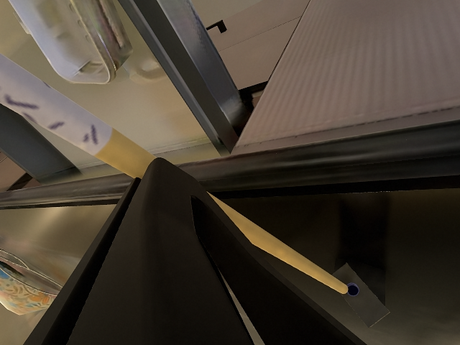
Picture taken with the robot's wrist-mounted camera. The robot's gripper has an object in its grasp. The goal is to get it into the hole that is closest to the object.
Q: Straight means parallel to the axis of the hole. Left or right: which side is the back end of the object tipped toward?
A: Left
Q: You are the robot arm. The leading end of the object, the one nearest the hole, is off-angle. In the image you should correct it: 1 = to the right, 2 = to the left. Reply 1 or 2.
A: 2
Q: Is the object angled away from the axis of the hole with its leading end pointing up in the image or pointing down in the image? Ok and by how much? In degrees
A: down, 10°
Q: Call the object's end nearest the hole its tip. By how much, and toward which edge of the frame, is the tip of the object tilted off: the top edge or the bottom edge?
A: 10° toward the bottom edge
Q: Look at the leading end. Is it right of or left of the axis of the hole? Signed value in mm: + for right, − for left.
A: -4.3
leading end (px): (343, 289)
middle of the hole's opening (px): (352, 289)
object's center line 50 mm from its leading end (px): (302, 263)
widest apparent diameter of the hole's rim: 13 px
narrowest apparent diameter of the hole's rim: 11 px
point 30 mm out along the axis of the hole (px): (350, 286)
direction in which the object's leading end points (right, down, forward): [0.62, 0.48, 0.61]
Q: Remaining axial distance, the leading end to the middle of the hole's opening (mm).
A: Can't tell exactly from nearly end-on: about 0 to 12 mm. A side view would settle it.
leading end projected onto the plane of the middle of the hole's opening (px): (344, 289)
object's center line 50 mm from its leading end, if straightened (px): (338, 283)
